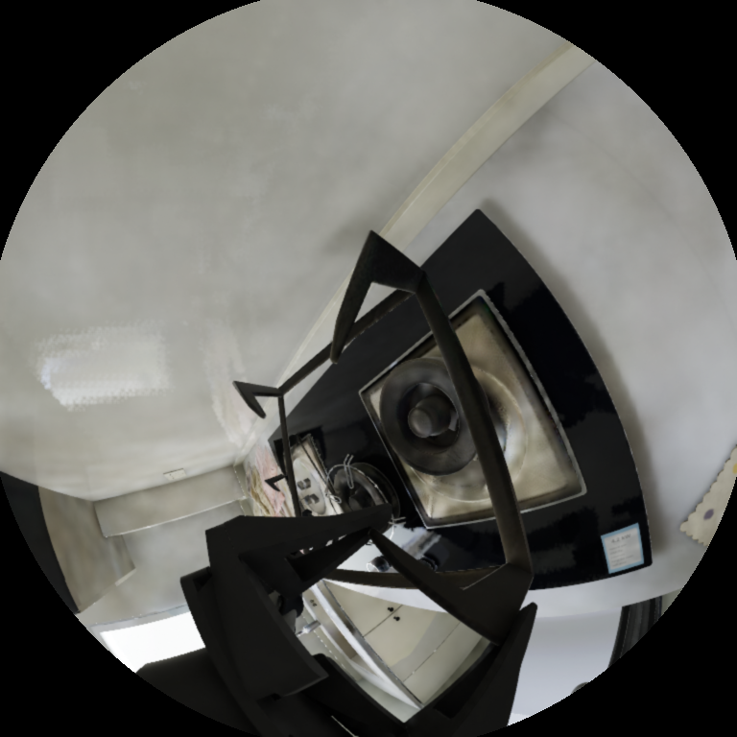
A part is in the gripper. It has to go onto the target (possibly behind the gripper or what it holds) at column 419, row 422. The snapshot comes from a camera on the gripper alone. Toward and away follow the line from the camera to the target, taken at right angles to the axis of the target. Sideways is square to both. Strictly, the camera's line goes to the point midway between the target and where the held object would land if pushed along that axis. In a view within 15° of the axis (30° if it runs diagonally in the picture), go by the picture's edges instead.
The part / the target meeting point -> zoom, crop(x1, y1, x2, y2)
crop(270, 287, 720, 737)
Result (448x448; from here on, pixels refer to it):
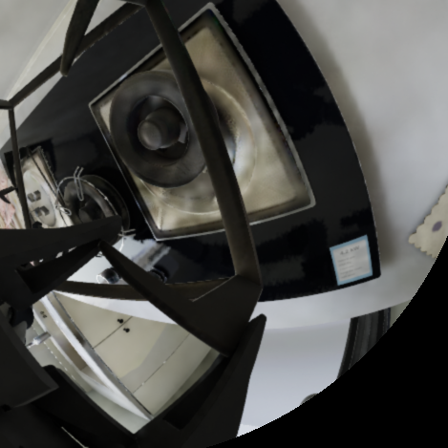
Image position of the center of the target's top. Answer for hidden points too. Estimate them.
[149, 135]
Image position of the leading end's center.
[86, 170]
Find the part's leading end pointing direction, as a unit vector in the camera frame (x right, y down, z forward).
[0.68, 0.18, 0.71]
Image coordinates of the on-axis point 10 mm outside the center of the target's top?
[143, 138]
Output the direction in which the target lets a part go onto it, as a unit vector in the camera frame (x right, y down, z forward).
[0.72, -0.15, 0.68]
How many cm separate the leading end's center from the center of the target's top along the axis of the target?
8.08 cm
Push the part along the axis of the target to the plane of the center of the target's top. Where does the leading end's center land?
[146, 140]
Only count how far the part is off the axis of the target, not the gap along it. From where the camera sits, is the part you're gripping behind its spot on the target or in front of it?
Behind
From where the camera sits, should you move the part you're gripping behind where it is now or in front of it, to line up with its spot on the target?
In front
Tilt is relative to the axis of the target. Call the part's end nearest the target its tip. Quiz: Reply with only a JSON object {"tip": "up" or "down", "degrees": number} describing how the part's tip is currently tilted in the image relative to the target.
{"tip": "down", "degrees": 15.0}
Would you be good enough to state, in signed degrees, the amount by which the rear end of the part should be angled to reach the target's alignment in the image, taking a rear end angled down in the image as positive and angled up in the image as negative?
+15.0°
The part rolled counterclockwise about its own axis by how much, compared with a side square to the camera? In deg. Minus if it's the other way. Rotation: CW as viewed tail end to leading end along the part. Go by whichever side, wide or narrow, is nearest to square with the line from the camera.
10.8
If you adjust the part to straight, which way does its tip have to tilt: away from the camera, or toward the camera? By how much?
Toward the camera, 12.1 degrees
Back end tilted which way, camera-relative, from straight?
Toward the camera.
